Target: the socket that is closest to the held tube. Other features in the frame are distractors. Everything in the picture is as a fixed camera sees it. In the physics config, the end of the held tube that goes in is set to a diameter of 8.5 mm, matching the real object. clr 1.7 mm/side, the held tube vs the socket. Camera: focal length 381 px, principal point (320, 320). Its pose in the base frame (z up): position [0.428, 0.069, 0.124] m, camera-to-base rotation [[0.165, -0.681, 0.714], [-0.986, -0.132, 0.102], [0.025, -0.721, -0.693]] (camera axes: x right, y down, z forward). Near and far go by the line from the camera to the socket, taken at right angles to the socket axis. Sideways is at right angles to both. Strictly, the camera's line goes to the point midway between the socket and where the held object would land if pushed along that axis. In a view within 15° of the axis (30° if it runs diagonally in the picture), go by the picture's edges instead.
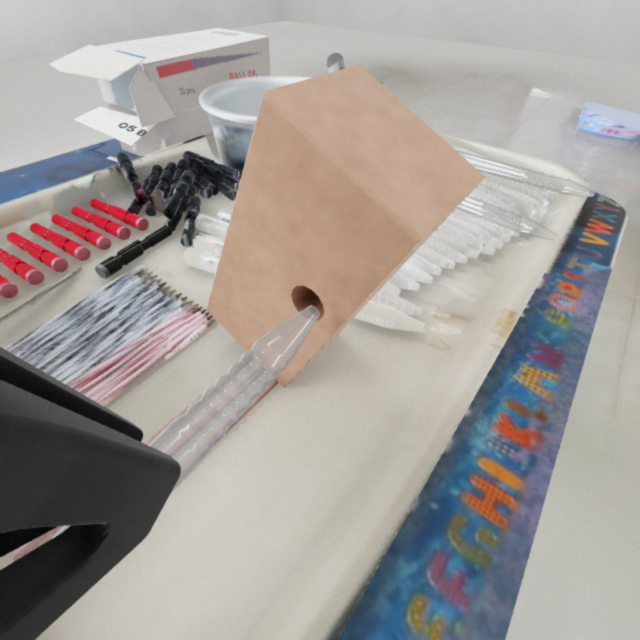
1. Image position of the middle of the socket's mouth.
(307, 303)

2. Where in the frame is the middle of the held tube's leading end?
(314, 310)

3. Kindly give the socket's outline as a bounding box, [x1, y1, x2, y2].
[291, 285, 324, 320]

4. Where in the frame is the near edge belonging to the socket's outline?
(317, 295)

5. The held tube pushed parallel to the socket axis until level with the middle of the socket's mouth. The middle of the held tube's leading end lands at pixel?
(325, 301)

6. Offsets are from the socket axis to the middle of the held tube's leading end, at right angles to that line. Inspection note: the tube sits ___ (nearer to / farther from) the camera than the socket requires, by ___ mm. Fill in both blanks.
Nearer to, 6.8 mm

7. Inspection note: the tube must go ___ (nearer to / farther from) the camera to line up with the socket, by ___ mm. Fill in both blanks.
Farther from, 6.8 mm

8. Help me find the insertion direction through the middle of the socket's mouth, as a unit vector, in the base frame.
[0.89, -0.45, 0.00]

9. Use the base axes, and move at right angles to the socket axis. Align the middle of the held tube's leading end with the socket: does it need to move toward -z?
Yes

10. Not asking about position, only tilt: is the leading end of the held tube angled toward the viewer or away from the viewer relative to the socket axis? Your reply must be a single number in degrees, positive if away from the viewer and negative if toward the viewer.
-4

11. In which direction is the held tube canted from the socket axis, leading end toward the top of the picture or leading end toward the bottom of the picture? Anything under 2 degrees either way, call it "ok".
Up

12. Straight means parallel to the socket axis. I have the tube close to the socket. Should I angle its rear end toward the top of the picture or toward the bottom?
Top

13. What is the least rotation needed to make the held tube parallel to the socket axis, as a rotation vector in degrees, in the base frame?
[2, 5, -1]
